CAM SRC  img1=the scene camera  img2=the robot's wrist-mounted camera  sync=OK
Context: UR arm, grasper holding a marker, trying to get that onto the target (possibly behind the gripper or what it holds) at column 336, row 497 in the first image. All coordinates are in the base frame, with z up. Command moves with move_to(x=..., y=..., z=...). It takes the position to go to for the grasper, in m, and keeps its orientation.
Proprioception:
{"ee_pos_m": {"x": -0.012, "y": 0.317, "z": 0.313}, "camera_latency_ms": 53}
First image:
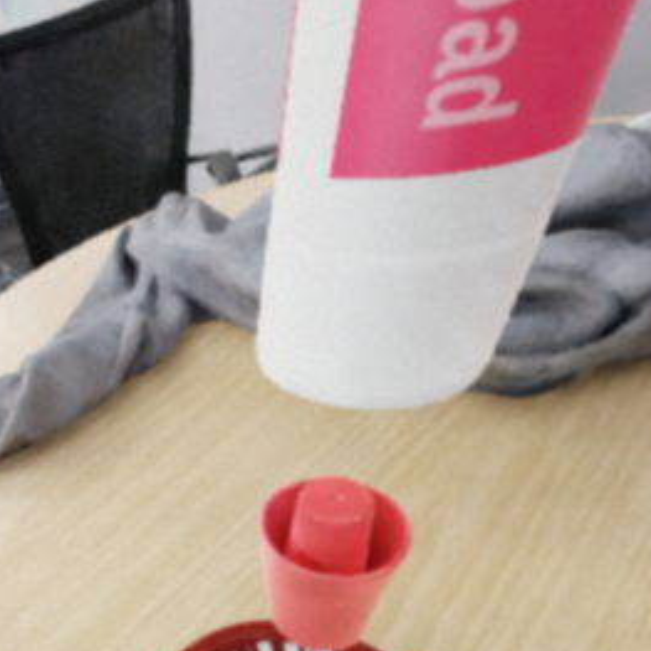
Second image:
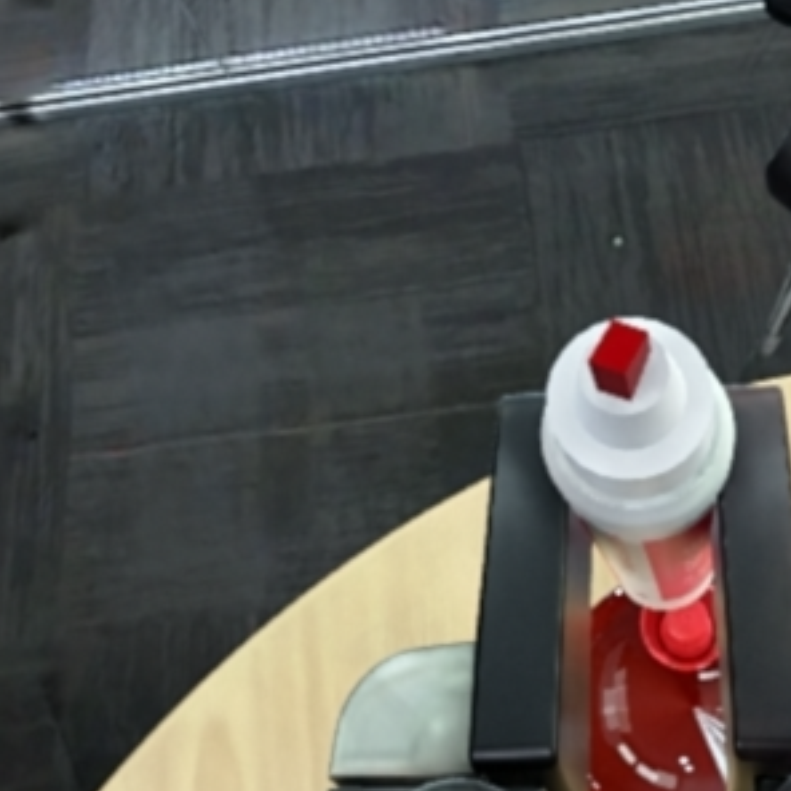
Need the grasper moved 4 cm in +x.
move_to(x=0.028, y=0.317, z=0.313)
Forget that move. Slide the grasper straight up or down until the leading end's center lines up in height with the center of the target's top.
move_to(x=-0.012, y=0.317, z=0.286)
